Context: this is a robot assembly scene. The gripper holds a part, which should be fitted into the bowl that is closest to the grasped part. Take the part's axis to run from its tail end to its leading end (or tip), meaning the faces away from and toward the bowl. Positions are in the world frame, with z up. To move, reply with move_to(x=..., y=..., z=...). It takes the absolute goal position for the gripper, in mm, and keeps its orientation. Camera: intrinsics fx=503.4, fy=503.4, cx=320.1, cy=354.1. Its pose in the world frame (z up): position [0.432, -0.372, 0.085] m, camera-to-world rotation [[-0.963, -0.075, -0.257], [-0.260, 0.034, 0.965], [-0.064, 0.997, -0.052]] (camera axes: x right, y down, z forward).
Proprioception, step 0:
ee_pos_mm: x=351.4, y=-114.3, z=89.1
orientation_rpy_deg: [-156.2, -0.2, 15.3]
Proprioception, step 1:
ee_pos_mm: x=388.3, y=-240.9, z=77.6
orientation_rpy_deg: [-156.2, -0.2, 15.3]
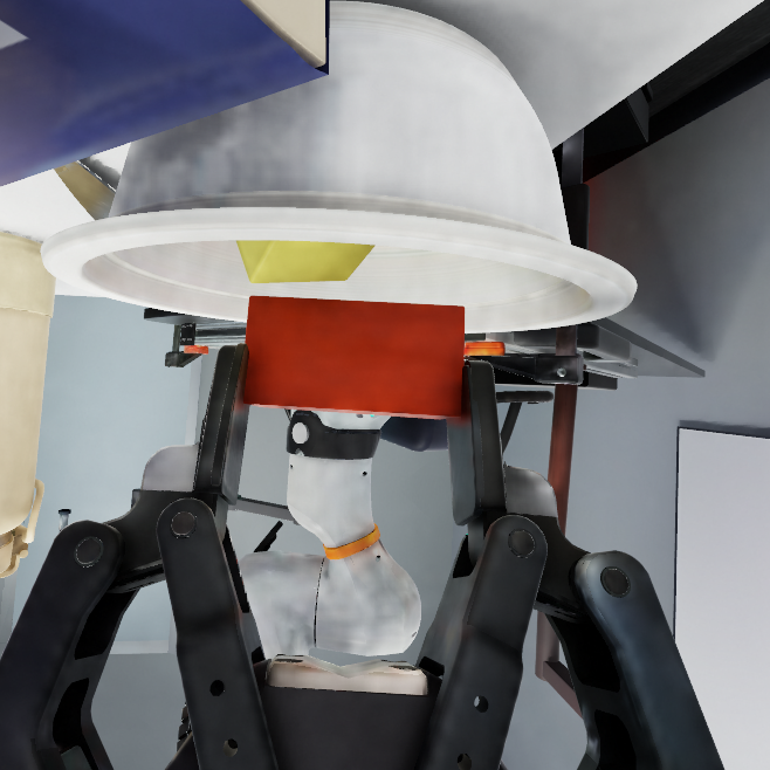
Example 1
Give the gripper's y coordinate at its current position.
-240.9

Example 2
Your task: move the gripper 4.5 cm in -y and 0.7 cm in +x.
move_to(x=395.3, y=-285.9, z=77.6)

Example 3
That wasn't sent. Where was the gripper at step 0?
x=351.4, y=-114.3, z=89.1
